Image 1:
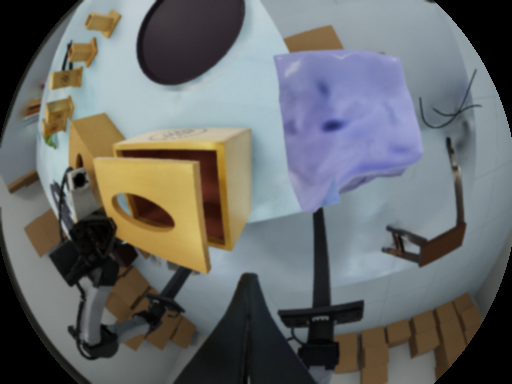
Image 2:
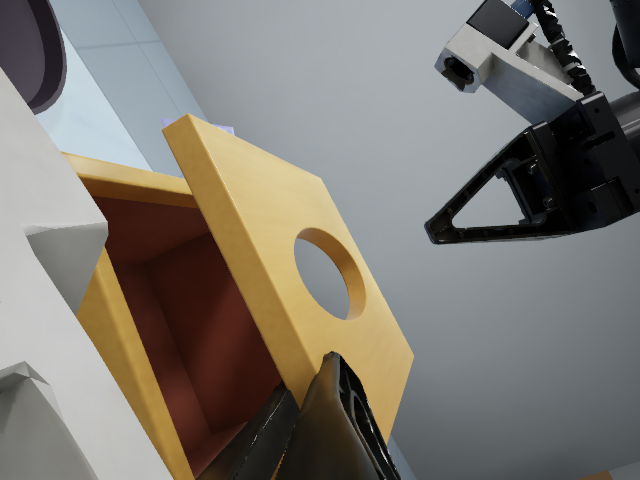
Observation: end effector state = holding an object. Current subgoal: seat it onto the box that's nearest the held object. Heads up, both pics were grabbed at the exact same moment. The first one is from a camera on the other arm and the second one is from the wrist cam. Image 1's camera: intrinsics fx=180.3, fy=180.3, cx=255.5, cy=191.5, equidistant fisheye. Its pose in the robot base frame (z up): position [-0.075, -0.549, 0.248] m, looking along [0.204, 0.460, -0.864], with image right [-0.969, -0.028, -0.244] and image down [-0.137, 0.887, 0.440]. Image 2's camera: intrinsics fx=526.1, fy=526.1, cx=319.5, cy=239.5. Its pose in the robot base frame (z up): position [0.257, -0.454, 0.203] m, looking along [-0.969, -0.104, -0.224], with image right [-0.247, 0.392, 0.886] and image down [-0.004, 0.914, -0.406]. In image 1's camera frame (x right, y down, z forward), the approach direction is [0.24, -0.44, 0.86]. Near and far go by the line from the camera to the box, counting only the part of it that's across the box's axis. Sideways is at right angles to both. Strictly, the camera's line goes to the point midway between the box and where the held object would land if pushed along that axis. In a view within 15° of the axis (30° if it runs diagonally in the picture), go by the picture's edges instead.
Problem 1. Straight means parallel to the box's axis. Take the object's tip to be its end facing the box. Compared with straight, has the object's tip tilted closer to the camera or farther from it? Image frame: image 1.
Farther from the camera.
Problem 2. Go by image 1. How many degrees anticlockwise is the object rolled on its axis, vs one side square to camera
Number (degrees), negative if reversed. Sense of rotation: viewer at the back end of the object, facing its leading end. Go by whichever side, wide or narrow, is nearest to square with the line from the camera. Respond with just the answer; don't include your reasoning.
-31
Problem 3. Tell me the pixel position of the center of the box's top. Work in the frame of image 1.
(161, 195)
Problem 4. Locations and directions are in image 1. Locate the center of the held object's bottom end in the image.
(143, 208)
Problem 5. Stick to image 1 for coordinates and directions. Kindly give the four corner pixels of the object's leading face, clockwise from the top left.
(99, 156), (200, 161), (211, 268), (119, 232)
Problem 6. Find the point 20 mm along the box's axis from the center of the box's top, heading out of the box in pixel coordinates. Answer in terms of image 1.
(150, 204)
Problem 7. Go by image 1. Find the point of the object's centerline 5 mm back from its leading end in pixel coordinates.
(140, 211)
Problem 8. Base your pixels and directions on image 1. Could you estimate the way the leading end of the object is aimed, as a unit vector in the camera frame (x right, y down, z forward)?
[0.24, -0.38, 0.90]
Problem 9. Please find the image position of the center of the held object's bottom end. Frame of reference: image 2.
(316, 284)
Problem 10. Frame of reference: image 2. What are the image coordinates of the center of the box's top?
(249, 314)
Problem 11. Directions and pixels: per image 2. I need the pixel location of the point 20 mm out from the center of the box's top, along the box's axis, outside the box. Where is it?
(294, 295)
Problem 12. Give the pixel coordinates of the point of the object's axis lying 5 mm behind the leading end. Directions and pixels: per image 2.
(328, 278)
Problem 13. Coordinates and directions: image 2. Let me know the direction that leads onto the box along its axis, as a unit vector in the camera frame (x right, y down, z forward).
[-0.89, 0.41, 0.22]
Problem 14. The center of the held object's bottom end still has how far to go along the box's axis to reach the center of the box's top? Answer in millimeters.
30 mm
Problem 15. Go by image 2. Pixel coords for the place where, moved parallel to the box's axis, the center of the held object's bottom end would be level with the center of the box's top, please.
(249, 313)
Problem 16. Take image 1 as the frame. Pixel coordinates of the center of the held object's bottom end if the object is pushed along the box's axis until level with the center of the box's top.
(161, 195)
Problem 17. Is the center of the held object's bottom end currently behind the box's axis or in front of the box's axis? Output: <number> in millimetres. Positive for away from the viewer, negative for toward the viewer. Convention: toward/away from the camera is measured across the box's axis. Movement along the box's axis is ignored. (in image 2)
0
